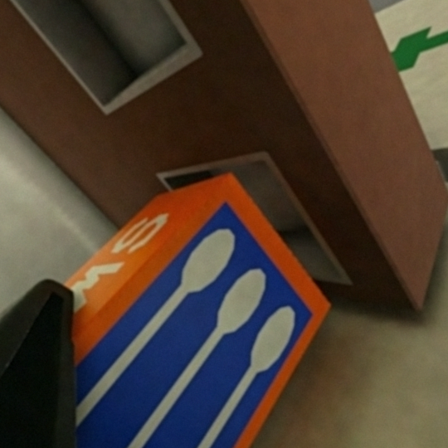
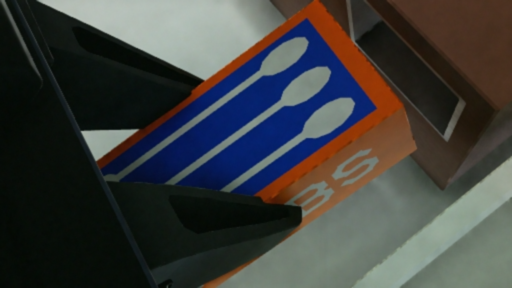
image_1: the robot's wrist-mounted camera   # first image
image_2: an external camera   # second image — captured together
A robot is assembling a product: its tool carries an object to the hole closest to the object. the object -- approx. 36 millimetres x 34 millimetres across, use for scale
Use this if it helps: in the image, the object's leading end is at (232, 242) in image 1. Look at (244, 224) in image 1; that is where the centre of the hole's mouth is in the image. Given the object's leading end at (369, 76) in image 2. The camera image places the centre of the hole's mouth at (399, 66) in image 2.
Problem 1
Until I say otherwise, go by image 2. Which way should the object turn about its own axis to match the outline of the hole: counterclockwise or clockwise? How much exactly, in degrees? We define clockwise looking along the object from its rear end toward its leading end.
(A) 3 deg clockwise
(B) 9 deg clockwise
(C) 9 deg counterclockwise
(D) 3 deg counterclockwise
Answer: B
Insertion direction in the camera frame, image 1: [0.56, -0.70, 0.45]

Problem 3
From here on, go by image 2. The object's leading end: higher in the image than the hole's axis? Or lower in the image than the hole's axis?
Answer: Higher

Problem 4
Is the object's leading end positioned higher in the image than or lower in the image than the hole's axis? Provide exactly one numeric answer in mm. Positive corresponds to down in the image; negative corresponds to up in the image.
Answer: -3
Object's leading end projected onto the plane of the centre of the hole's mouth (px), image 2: (394, 57)
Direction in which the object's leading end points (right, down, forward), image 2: [0.81, -0.58, -0.11]
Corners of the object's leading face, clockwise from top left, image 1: (157, 195), (231, 171), (332, 305), (232, 286)
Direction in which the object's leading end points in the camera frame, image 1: [0.65, -0.63, 0.42]

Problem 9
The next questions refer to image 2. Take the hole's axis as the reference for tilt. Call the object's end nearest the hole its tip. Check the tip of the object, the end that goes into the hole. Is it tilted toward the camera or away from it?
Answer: Toward the camera

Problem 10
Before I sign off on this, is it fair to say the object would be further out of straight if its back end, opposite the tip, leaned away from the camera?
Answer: Yes
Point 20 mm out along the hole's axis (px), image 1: (205, 286)
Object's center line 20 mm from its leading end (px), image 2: (306, 122)

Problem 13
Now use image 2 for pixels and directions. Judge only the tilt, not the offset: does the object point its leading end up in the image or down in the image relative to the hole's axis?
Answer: Down

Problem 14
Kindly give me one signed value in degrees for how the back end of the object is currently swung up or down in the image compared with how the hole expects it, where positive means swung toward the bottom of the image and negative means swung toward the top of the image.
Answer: -4°
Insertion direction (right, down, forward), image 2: [0.77, -0.63, -0.02]
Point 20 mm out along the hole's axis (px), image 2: (339, 115)
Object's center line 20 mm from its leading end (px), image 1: (179, 305)

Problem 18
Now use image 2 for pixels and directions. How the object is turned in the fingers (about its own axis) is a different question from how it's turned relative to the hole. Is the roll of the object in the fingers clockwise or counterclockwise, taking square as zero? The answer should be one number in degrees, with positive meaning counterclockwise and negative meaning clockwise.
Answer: 1

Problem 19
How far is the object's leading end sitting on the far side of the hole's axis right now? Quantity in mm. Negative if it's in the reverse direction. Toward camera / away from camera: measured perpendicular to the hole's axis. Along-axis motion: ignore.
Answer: -2

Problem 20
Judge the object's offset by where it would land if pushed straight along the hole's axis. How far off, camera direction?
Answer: 2 mm too close to the camera.
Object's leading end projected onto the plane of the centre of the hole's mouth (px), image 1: (247, 218)

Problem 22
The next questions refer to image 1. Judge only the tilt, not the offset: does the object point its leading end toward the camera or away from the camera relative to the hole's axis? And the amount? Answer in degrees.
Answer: 0 deg

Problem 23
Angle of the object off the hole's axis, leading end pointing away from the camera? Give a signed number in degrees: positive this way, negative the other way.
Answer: 0
